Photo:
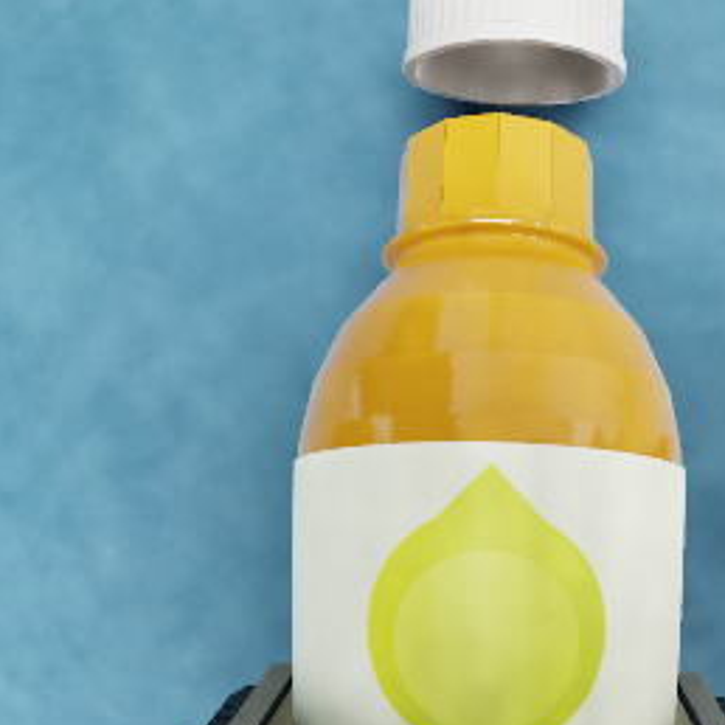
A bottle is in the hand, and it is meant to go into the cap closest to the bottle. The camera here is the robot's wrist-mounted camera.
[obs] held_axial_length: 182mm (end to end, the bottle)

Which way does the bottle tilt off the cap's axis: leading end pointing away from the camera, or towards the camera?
away

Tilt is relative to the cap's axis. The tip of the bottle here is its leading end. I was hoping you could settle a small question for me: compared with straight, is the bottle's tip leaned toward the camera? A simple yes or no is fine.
No

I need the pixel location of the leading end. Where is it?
(497, 160)

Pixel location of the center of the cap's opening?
(513, 76)

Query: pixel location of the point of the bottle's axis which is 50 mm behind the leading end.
(491, 413)

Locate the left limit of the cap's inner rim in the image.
(414, 75)

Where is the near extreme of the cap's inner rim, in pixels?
(515, 42)

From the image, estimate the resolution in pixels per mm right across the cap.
5.4

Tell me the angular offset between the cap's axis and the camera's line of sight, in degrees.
71°

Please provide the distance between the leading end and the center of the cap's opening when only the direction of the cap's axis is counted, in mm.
18 mm

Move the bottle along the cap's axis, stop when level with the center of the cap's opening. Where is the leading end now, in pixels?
(499, 75)
